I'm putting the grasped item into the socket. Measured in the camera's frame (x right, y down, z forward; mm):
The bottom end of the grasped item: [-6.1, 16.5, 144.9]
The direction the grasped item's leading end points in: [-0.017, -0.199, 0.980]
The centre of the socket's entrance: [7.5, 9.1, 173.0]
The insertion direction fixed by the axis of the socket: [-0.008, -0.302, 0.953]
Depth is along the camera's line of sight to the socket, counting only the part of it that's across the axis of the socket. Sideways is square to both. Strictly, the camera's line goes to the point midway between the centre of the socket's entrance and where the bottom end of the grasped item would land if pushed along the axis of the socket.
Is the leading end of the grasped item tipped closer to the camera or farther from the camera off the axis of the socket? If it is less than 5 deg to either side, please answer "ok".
farther
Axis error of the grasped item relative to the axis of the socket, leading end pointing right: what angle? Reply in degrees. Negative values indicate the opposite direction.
-1
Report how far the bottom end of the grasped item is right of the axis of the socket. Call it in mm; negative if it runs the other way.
-14
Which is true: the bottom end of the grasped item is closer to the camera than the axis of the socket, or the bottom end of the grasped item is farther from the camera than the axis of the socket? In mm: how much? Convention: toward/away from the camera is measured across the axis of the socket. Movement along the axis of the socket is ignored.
closer, 2 mm
